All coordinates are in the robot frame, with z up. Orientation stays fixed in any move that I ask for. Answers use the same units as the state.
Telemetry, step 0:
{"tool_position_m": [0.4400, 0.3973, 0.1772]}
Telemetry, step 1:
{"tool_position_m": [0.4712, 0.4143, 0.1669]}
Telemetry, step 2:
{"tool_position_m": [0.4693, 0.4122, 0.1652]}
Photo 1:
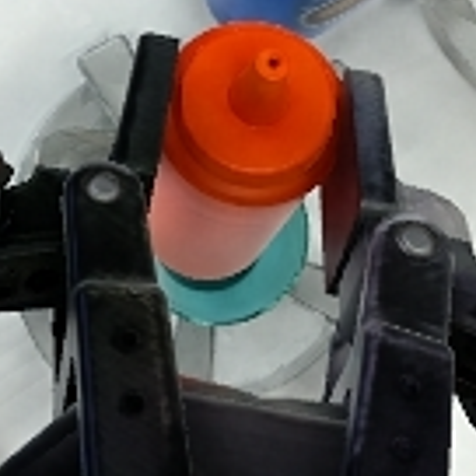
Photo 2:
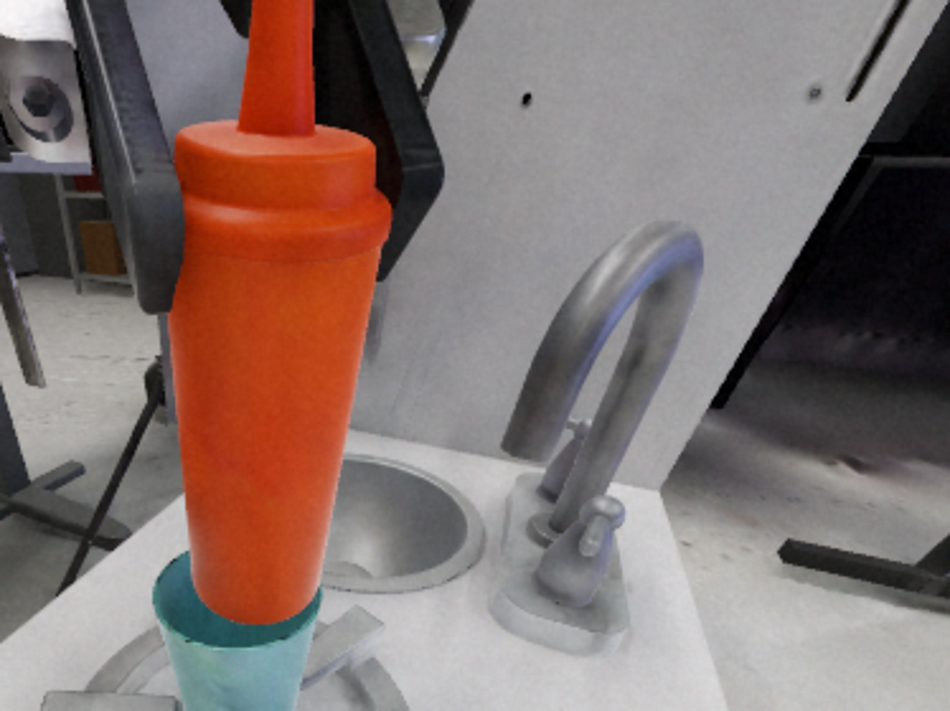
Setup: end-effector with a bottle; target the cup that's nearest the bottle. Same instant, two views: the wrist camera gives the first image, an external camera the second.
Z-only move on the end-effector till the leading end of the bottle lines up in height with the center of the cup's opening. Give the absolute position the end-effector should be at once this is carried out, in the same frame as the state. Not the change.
[0.4693, 0.4122, 0.1579]

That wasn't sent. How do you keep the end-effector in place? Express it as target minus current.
[0.0000, 0.0000, 0.0000]
